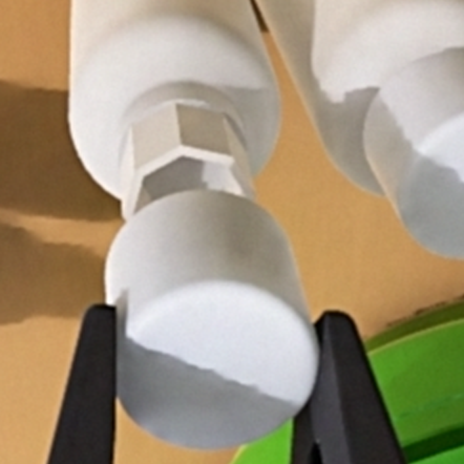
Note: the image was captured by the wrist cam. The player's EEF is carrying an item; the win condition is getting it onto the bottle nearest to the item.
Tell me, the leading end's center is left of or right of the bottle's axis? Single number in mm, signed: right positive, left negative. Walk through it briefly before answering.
Leading end at x=200, y=271, bottle at x=190, y=206
Gap along the axis ≈ 19.8 mm
Pushed straight on, it lands at x=188, y=196
Its miss has a component of 0.1 px left
Scale that way ≈ 6.72 px/mm
Offset = 0.1 / 6.72 = 0.0 mm
Answer: 0.0
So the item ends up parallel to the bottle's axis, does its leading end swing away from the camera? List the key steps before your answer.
If it were straight, the item would be seen about 34° from end-on
It's seen about 32° from end-on
Its back end leans 34 - 32 = 2° towards the camera, so its leading end points away from the camera
Answer: no
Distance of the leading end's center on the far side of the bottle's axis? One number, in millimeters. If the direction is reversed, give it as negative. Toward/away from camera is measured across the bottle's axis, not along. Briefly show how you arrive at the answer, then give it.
Leading end at x=200, y=271, bottle at x=190, y=206
Gap along the axis ≈ 19.8 mm
Pushed straight on, it lands at x=188, y=196
Its miss has a component of 9.8 px towards the camera
Scale that way ≈ 5.82 px/mm
Offset = 9.8 / 5.82 = 1.7 mm
Answer: -1.7
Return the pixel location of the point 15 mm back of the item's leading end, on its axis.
x=211, y=336
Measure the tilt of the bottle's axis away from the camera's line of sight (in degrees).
31
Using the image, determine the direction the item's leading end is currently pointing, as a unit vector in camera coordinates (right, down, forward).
[-0.12, -0.58, 0.81]
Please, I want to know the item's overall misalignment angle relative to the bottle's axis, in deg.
2
